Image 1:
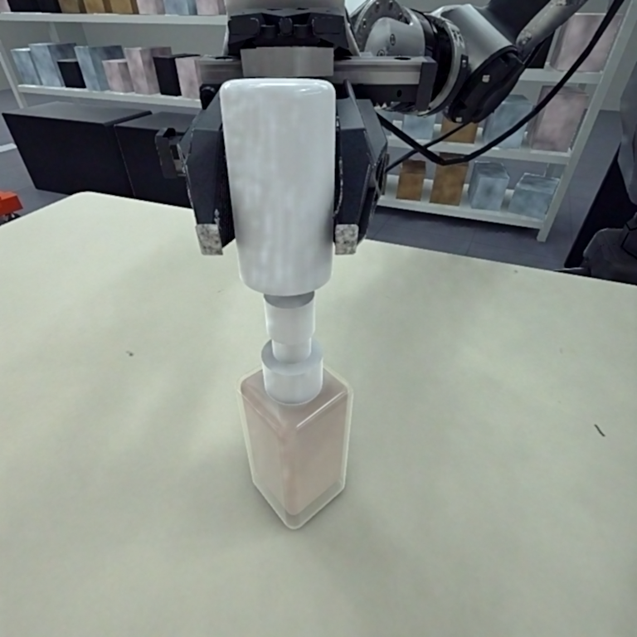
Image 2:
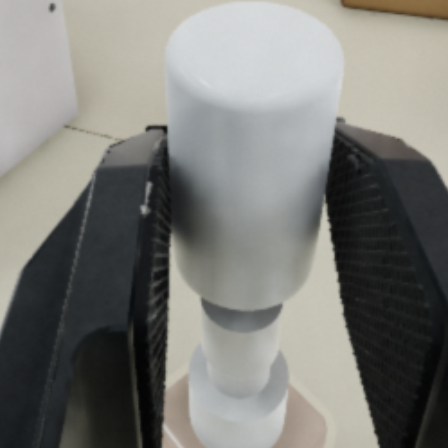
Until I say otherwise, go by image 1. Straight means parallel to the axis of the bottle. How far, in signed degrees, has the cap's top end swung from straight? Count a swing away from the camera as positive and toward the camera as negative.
+4°

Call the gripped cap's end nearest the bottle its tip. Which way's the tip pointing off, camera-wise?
Toward the camera.

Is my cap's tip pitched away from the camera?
No.

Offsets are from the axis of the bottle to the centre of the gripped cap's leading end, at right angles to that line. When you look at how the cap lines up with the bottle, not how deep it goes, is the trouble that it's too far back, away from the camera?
No

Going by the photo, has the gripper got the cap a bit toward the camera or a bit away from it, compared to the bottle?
A bit toward the camera, 3 mm.

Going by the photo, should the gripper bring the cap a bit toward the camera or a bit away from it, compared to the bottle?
A bit away from the camera, 3 mm.
